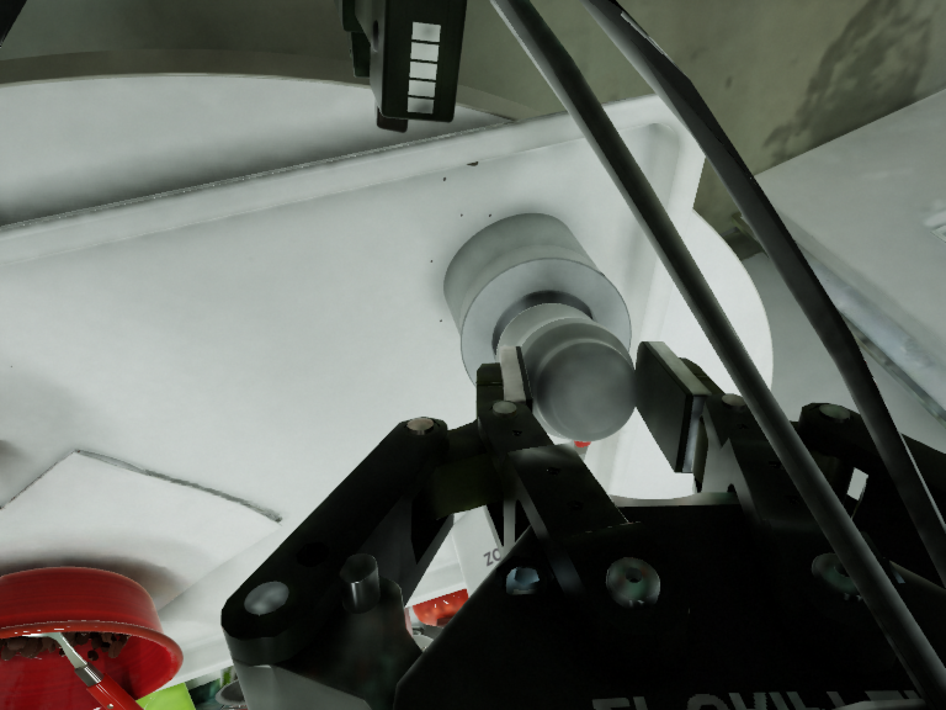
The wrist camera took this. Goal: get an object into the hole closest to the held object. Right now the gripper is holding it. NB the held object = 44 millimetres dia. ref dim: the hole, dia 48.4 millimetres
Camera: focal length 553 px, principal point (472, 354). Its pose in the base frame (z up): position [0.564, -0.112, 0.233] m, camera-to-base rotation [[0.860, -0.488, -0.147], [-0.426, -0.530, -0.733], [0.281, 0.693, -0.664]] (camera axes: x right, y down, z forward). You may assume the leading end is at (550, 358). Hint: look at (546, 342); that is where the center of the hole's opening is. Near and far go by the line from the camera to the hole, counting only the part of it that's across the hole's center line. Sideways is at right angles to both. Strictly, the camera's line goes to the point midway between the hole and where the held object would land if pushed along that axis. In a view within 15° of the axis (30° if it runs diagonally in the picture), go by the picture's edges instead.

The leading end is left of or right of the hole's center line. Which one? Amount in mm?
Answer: Left, 0.7 mm

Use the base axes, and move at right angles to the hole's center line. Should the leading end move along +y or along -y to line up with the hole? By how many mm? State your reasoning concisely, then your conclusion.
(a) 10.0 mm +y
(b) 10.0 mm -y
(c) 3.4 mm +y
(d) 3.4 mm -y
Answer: Move right ≈ 0.7 mm, along [0.99, -0.10, 0.08]
Move farther from the camera ≈ 3.8 mm, along [-0.12, -0.88, 0.46]
y: 0.7 × -0.1 + 3.8 × -0.88 = -3.4 mm
Answer: d

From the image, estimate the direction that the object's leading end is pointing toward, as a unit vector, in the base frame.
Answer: [-0.09, -0.65, -0.76]

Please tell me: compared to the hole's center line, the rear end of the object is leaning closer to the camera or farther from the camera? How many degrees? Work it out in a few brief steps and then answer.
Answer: Leading end at (550, 358)
50 mm back along its center line: (575, 381)
If it were straight, that would be at (575, 419)
The difference has a component of 32.6 px closer to the camera
At about 2.8 px/mm, that's 32.6 / 2.8 = 11.6 mm
Its rear end leans asin(11.6 / 50) = 13° that way, so its leading end points farther from the camera
Answer: Closer, 13°

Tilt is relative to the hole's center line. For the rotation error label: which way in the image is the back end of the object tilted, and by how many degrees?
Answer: Right, 5°

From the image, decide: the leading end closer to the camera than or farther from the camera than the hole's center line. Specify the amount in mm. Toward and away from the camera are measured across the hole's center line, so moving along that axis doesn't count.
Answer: Closer, 3.8 mm

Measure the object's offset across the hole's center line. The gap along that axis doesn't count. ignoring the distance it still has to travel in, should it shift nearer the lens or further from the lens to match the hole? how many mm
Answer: further from the lens, 3.8 mm

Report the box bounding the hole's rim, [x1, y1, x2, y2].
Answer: [491, 290, 600, 391]

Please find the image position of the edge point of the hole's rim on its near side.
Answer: (526, 294)

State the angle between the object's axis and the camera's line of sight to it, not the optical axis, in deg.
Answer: 12°

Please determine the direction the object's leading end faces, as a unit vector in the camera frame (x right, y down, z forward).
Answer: [-0.02, -0.14, 0.99]

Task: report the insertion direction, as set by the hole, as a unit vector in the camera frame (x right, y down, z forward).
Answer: [-0.03, -0.38, 0.92]

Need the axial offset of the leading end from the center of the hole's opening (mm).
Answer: 25.4 mm

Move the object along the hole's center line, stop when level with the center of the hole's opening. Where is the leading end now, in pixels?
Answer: (541, 336)

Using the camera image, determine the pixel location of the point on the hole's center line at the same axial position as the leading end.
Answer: (555, 365)
